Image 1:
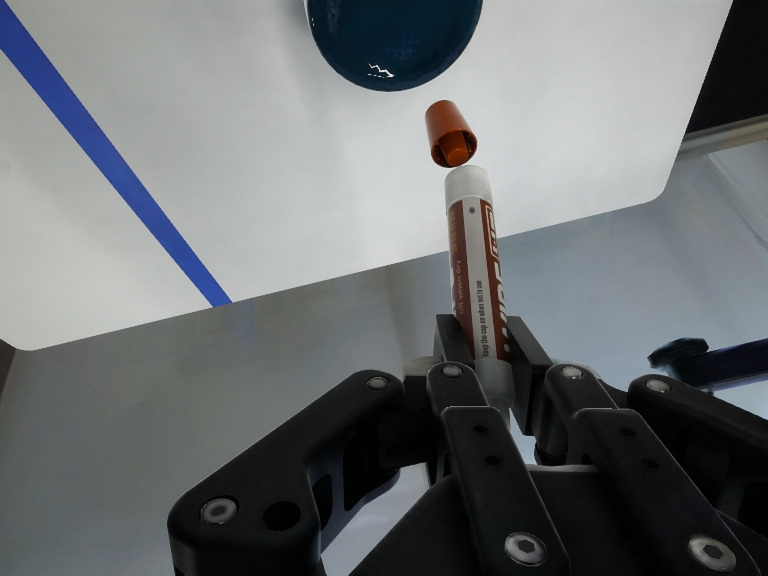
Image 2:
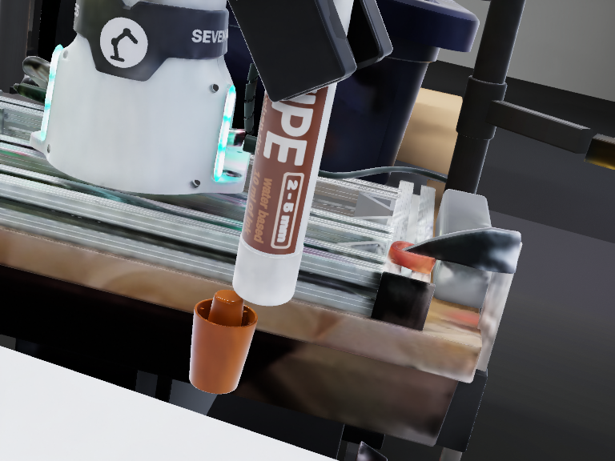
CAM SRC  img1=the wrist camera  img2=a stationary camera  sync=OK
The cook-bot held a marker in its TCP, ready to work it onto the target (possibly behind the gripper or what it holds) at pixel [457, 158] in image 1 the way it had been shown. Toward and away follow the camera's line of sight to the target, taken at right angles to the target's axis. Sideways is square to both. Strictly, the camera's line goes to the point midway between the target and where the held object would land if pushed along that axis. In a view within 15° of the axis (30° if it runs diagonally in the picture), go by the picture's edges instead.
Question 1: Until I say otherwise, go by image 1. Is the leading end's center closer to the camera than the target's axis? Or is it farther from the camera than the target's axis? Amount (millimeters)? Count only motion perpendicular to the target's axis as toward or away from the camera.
farther, 9 mm
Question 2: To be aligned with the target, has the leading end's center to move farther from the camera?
no
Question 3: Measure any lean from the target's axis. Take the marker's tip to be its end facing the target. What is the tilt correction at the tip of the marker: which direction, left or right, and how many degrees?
Left, 11°
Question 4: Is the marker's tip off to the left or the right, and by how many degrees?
The right, 11°
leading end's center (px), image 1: (466, 181)
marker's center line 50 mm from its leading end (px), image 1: (476, 286)
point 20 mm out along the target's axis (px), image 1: (471, 192)
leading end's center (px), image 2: (263, 287)
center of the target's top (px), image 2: (229, 295)
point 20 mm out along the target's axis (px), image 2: (241, 231)
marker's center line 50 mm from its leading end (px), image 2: (292, 129)
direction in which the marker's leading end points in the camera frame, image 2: [-0.18, 0.85, 0.50]
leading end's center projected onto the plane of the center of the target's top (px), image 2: (260, 301)
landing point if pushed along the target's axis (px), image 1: (464, 174)
